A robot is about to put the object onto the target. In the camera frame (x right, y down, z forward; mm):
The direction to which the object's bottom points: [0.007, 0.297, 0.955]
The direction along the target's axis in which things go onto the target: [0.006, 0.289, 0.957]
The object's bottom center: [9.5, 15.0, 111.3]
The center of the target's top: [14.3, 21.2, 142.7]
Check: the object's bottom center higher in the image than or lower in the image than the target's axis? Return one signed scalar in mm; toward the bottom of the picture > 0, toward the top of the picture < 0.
3.2

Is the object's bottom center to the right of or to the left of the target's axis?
left

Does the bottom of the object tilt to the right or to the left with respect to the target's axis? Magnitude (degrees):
0°

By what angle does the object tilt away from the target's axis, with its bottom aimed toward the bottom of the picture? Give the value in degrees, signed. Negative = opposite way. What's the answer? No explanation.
0
